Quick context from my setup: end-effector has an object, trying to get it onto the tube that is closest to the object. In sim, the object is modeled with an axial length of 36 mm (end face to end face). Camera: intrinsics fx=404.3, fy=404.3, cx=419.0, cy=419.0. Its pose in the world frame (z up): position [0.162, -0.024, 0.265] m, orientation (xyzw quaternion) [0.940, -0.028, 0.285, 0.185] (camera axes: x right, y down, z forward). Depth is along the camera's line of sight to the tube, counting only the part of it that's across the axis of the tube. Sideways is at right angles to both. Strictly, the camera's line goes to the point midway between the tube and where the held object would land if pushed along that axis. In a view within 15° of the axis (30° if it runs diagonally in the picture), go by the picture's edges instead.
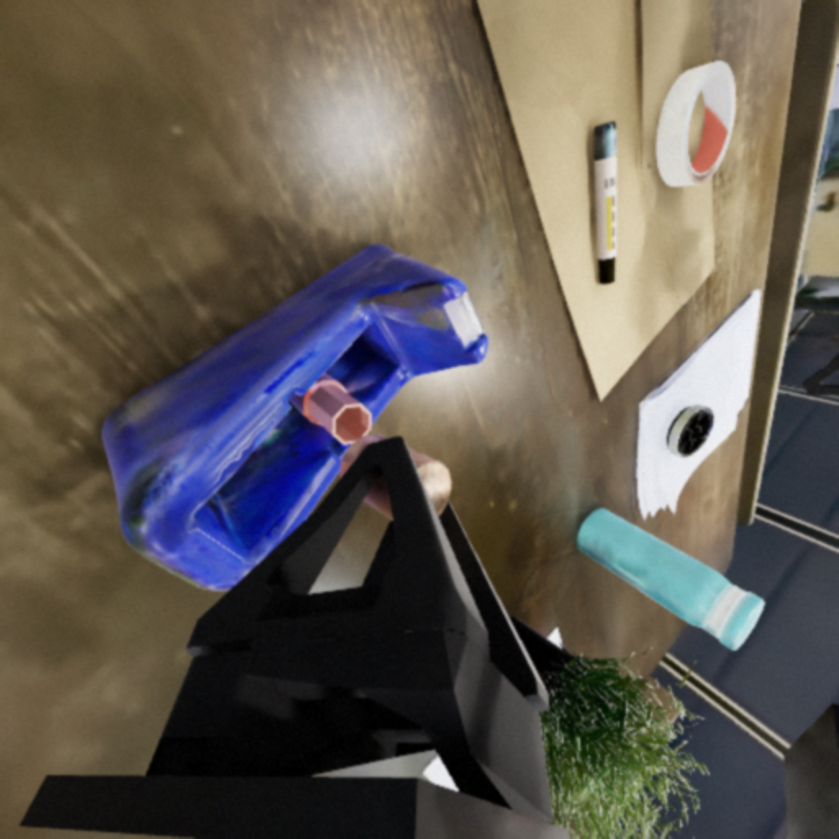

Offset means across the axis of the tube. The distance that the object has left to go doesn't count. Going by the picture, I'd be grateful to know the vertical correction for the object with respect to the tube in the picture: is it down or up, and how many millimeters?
Up, 9 mm
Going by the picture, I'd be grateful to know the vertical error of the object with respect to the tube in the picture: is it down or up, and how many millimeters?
Down, 9 mm
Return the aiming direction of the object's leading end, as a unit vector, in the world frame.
[-0.16, -0.06, -0.99]
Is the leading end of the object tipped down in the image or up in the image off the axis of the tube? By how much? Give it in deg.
9 degrees down
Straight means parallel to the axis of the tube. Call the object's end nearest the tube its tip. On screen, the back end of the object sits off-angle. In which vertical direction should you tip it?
Down
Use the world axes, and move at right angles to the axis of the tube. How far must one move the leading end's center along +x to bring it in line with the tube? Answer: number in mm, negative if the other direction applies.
6
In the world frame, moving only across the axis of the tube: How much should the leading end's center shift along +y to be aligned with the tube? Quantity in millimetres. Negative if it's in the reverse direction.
7
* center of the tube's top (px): (352, 424)
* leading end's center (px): (366, 464)
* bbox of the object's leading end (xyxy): [339, 433, 391, 494]
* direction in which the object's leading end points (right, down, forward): [-0.67, -0.24, 0.70]
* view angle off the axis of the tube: 32 degrees
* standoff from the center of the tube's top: 26 mm
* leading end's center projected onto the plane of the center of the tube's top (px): (341, 440)
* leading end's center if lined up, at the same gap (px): (379, 445)
